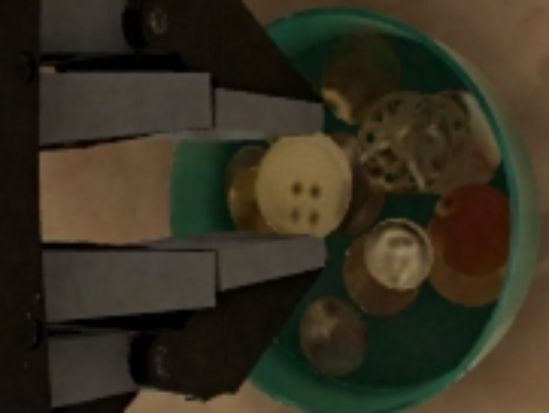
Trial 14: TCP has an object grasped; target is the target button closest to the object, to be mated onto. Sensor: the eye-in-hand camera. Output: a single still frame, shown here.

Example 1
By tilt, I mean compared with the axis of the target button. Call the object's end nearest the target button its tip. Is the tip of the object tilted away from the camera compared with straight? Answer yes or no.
yes
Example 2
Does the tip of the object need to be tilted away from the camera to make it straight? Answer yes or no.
no
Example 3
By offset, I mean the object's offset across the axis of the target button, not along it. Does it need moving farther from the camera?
Yes.
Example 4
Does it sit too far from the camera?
No.
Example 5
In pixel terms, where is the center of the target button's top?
[337, 184]
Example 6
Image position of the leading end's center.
[307, 186]
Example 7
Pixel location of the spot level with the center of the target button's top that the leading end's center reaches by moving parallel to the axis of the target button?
[374, 182]
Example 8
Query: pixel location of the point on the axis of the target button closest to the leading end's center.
[268, 188]
